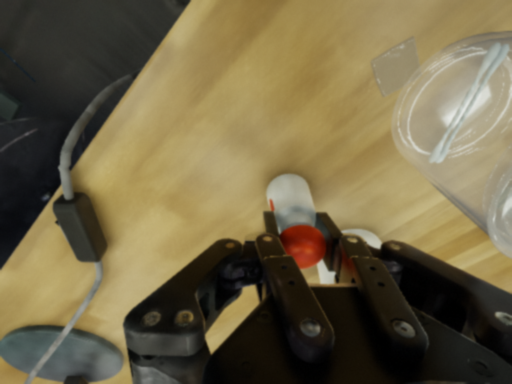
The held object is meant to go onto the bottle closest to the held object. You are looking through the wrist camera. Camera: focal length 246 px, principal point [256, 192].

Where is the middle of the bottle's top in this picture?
[297, 234]
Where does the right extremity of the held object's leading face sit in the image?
[324, 238]
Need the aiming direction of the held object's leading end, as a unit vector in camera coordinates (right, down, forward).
[-0.02, -0.55, 0.84]
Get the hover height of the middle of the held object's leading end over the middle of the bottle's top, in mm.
10.4 mm
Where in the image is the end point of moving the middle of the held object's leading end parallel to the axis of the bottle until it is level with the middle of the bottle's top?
[296, 231]
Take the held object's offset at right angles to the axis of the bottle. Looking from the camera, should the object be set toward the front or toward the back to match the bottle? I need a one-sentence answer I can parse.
It should be set toward the back.
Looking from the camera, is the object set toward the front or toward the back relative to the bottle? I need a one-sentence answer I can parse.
It is set toward the front.
